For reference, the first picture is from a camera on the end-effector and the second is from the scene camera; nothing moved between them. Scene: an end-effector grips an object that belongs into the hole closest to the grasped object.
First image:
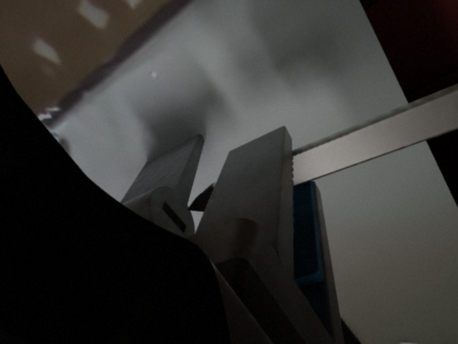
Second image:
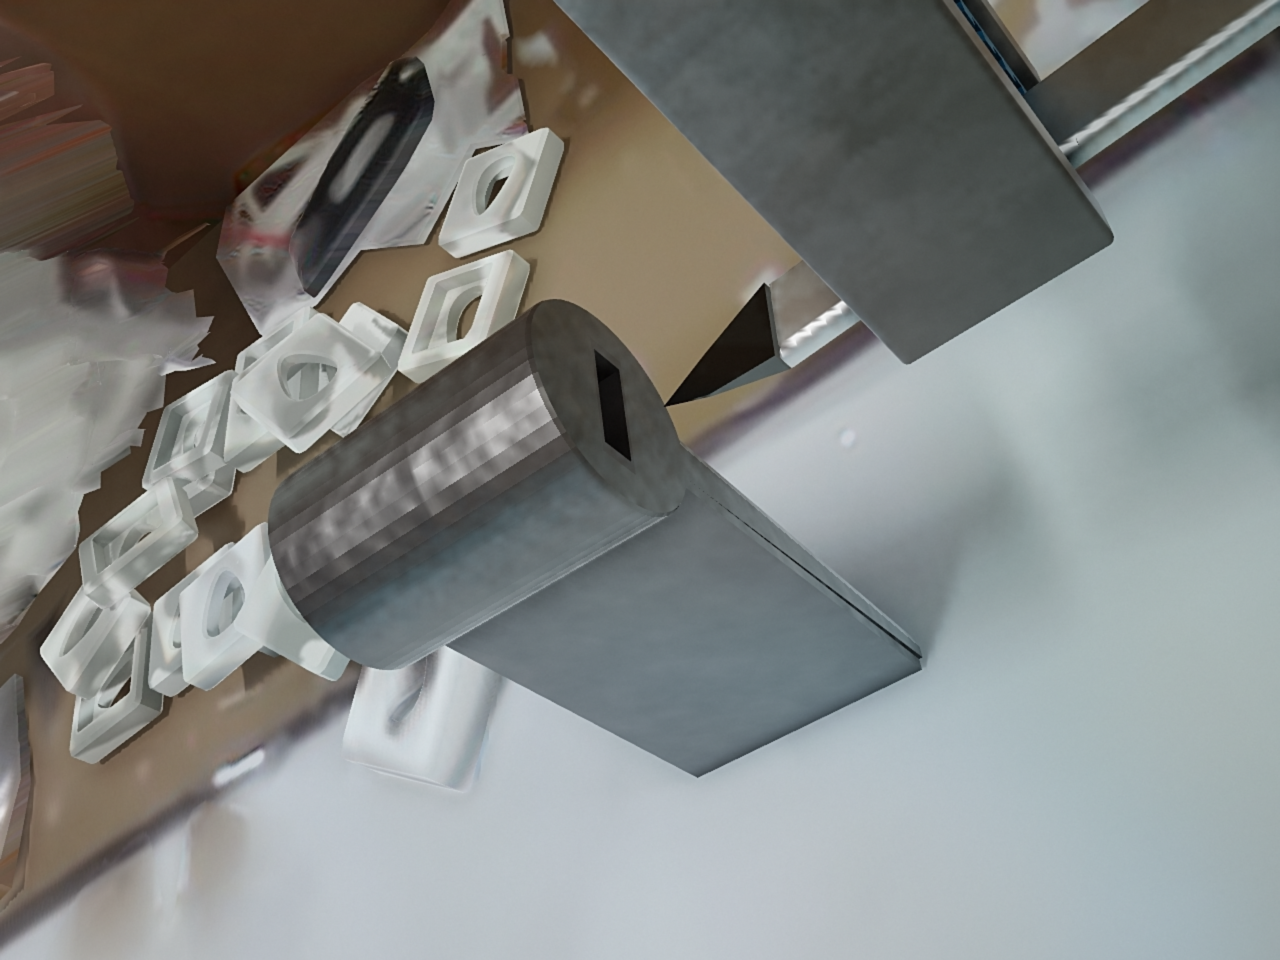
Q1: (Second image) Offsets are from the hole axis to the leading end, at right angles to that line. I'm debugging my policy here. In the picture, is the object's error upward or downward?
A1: Downward
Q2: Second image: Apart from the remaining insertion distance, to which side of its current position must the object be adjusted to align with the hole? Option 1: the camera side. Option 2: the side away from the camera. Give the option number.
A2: 1
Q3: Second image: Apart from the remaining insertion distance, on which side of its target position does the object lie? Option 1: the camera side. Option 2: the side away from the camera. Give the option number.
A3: 2
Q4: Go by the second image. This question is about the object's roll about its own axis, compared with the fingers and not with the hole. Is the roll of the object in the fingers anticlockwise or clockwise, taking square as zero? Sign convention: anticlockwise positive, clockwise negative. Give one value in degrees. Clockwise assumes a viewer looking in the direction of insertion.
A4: -1
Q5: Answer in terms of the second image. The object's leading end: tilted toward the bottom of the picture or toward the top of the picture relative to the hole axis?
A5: down
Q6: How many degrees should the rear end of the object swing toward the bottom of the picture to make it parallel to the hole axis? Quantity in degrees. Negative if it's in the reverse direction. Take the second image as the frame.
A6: 4
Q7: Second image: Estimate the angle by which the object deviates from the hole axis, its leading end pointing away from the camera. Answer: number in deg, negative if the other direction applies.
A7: 4
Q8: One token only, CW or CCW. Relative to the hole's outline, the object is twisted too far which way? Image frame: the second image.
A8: CW
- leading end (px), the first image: (186, 210)
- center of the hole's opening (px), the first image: (174, 217)
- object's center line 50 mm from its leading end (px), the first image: (298, 167)
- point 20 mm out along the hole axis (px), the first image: (215, 199)
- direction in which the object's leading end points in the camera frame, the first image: [-0.83, 0.35, 0.43]
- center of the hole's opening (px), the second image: (612, 404)
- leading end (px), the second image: (663, 407)
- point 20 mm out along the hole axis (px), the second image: (754, 314)
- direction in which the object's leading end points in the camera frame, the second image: [-0.72, 0.51, 0.47]
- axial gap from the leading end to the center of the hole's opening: 4.6 mm
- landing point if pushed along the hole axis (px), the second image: (631, 426)
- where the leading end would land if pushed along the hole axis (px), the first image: (178, 214)
